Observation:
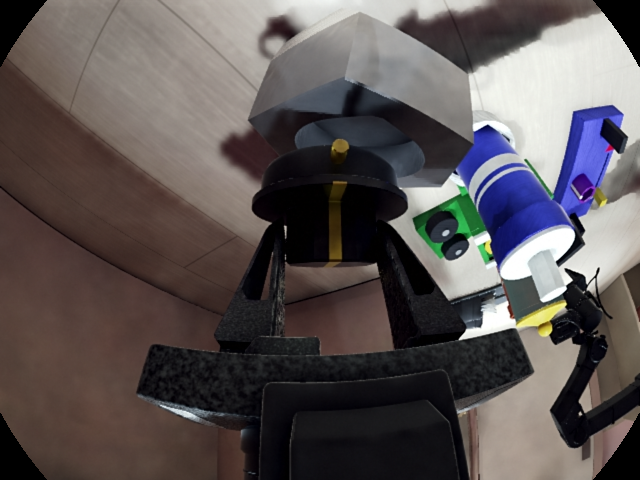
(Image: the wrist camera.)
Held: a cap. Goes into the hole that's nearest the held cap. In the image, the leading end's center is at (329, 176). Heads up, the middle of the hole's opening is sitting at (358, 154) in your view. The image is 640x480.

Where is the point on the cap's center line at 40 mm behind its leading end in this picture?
(330, 252)

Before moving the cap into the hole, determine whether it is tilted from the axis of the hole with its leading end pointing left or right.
Left

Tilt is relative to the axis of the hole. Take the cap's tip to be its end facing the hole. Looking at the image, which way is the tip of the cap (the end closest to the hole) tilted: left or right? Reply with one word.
left

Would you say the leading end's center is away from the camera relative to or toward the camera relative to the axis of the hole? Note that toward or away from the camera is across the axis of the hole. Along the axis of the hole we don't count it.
Toward

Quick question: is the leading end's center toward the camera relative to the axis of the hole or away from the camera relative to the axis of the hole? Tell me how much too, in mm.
Toward, 15.1 mm

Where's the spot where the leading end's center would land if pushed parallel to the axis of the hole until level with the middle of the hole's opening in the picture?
(337, 138)

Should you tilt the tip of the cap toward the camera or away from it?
toward

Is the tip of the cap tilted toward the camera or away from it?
away
